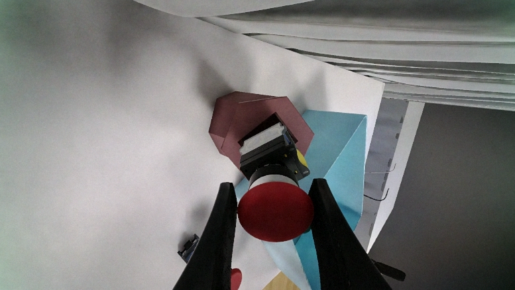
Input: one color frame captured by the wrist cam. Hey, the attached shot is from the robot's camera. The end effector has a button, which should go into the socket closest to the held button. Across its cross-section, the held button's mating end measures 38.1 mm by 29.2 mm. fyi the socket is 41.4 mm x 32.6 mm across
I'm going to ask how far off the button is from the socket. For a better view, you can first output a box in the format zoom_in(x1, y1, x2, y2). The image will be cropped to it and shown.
zoom_in(180, 60, 350, 230)
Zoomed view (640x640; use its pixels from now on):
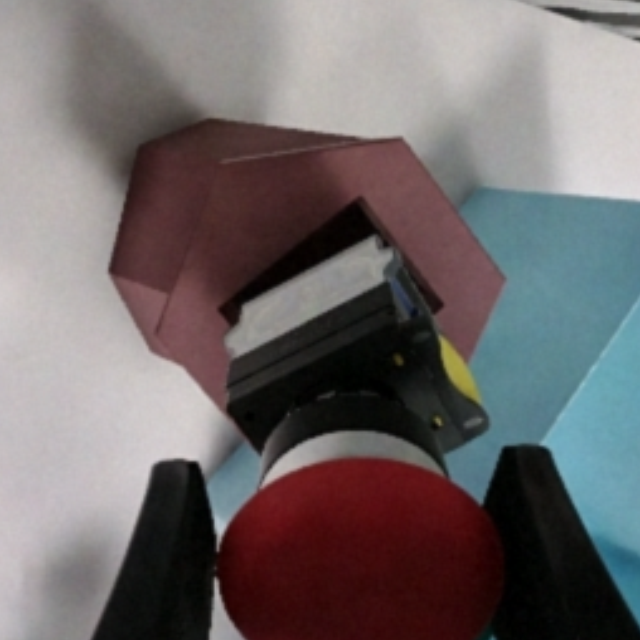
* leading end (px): (340, 320)
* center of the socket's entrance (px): (331, 307)
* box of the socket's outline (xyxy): [216, 194, 445, 414]
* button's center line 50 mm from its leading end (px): (350, 469)
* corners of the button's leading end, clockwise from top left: (236, 303), (378, 227), (442, 336), (305, 402)
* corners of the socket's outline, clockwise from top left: (216, 308), (360, 194), (445, 306), (304, 414)
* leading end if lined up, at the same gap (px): (337, 318)
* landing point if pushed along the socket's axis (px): (334, 308)
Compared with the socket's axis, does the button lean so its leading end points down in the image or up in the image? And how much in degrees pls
up, 16°
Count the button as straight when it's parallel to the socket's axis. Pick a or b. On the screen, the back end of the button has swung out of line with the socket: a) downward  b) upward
a
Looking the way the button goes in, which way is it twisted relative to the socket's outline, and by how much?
Clockwise, 7°
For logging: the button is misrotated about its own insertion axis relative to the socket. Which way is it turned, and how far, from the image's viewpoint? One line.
clockwise 7 degrees
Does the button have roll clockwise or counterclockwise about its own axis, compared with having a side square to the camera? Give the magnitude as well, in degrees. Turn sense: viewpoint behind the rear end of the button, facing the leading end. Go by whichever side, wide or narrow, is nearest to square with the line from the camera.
counterclockwise, 26°
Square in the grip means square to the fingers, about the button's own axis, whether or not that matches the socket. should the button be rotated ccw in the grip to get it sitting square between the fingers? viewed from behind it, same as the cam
no
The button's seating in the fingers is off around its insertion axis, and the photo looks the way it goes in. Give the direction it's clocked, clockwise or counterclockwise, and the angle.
counterclockwise, 27°
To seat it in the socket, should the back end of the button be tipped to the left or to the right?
right
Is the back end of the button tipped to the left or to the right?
left
